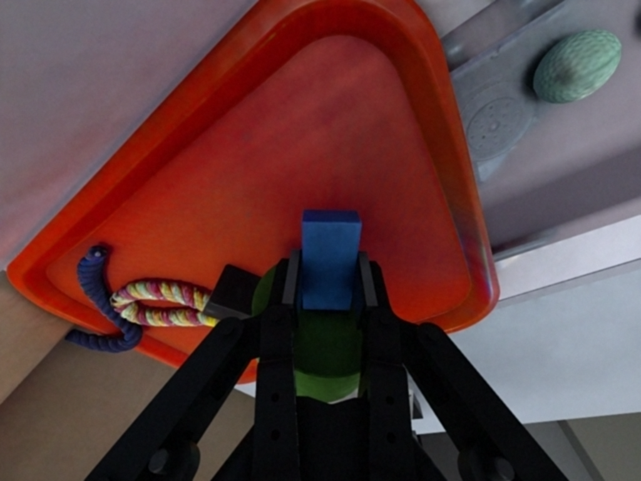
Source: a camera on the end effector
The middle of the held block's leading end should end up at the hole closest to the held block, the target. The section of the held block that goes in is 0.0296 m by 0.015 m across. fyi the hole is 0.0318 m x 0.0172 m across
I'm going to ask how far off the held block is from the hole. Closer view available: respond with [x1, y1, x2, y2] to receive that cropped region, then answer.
[240, 170, 440, 370]
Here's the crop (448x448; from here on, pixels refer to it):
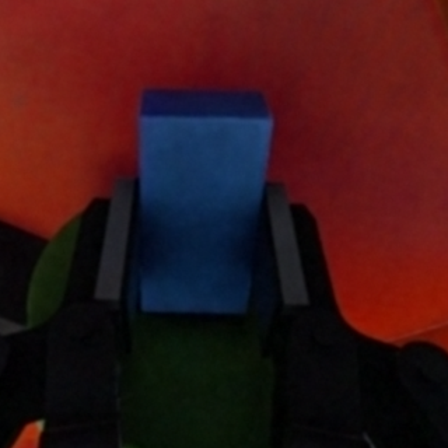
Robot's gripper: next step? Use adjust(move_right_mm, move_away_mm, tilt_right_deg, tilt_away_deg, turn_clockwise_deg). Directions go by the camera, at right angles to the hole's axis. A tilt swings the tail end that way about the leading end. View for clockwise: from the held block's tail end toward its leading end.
adjust(-0.8, 2.5, 10, -6, 1)
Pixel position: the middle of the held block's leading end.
(192, 294)
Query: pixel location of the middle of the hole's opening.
(190, 293)
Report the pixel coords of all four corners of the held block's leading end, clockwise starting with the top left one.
(143, 274), (241, 277), (246, 316), (140, 313)
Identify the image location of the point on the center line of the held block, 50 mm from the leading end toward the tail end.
(201, 143)
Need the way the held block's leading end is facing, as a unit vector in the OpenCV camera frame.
[-0.03, 0.86, 0.51]
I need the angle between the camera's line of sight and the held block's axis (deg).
44°
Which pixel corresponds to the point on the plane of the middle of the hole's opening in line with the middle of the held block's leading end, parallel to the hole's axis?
(191, 301)
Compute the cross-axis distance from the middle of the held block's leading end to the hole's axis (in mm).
2.6 mm
